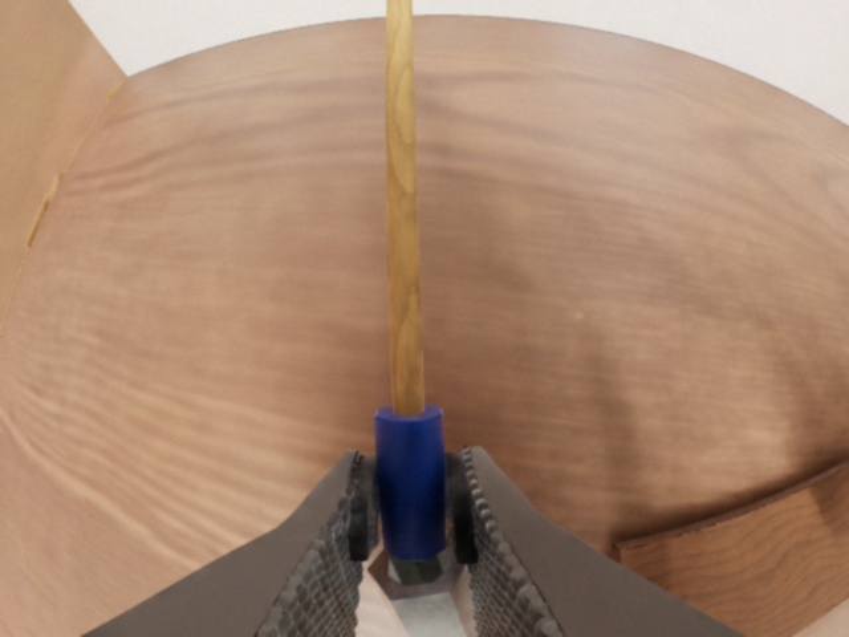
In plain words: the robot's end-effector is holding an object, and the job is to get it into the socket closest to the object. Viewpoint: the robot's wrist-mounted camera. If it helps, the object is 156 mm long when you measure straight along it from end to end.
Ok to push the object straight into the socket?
No. Tilt the object's back end 13.8° left and 6.1° toward the camera, pivoting on its leading end. Shift the object 0.5 mm left. Then slide it straight in.

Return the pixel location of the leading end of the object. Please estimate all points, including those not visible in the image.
(414, 544)

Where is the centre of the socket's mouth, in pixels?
(419, 561)

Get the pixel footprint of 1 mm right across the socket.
3.8

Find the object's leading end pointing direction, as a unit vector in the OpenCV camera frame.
[0.03, 1.00, 0.03]

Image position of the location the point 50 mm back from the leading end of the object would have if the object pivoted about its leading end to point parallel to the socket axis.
(352, 363)

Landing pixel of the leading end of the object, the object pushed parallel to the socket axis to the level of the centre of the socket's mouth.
(421, 560)
